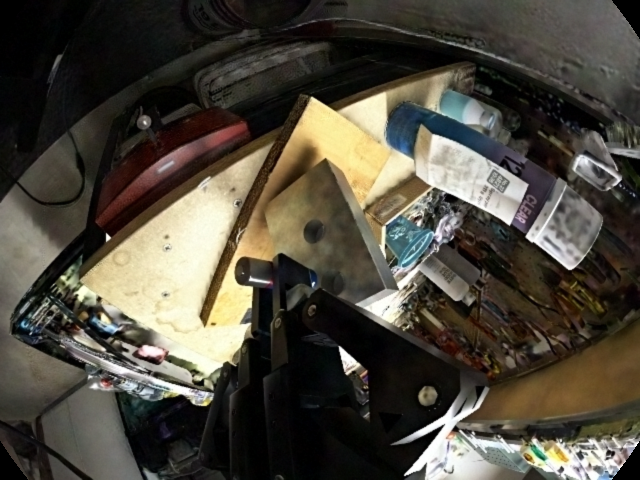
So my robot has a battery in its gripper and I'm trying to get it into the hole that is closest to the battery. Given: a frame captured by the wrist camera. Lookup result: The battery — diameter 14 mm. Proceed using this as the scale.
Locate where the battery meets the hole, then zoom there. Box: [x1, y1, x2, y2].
[220, 220, 370, 370]
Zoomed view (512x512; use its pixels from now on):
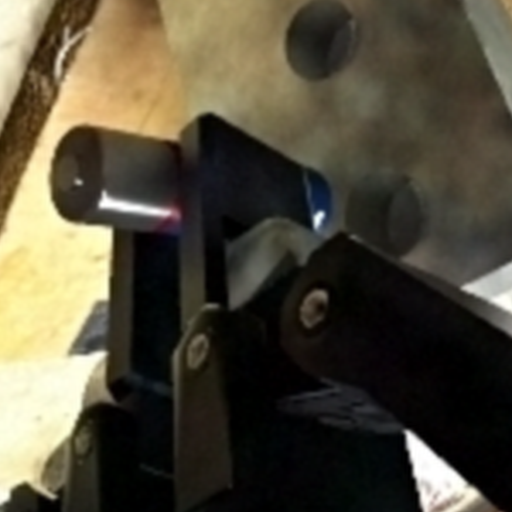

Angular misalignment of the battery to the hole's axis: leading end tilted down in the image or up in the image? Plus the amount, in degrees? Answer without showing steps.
0°

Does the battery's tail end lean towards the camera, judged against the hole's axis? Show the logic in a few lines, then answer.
If it were straight, the battery would be seen about 37° from end-on
It's seen about 41° from end-on
Its tail end leans 41 - 37 = 4° away from the camera, so its leading end points towards the camera
Answer: no

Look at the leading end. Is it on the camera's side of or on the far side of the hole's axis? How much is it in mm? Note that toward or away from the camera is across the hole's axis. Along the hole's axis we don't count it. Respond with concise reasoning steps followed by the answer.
Leading end at (303, 205), hole at (384, 215)
Gap along the axis ≈ 19.0 mm
Pushed straight in, it lands at (362, 212)
Its miss has a component of 22.1 px away from the camera
Scale that way ≈ 4.39 px/mm
Offset = 22.1 / 4.39 = 5.0 mm
Answer: 5.0 mm to the far side

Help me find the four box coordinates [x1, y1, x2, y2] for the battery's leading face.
[274, 166, 334, 245]

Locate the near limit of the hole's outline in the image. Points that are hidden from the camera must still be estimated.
(425, 220)

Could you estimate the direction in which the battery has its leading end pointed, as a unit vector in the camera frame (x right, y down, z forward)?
[0.61, 0.20, 0.76]

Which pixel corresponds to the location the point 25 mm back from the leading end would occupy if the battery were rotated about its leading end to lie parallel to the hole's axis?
(207, 193)
